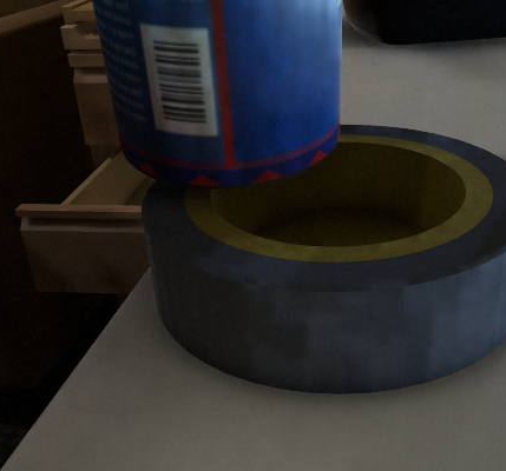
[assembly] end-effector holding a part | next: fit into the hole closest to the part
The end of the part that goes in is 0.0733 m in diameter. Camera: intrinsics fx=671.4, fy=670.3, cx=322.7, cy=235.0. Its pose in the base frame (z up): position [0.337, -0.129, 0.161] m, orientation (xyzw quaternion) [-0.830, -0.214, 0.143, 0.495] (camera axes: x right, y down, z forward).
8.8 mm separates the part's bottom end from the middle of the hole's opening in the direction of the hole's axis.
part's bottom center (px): [232, 134]
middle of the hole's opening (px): [337, 185]
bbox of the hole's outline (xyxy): [210, 142, 465, 246]
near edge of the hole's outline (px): [351, 246]
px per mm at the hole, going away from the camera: 1.3
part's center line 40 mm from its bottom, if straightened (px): [220, 12]
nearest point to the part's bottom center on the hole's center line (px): [337, 159]
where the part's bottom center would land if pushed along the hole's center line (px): [234, 159]

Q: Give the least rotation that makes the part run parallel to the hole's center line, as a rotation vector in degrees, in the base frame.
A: [-6, -5, 0]

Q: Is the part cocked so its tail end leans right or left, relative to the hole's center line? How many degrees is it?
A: right, 1°

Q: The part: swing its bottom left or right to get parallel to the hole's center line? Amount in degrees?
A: right, 1°

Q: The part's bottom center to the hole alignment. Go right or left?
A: right

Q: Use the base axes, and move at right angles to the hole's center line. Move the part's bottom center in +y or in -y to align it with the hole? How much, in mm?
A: -y, 4.1 mm

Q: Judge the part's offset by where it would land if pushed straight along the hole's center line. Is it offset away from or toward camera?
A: Away

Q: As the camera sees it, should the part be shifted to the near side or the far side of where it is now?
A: the near side

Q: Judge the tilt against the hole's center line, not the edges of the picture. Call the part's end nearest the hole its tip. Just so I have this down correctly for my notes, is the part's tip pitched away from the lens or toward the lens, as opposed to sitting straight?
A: Away

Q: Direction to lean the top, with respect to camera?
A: Away from the camera.
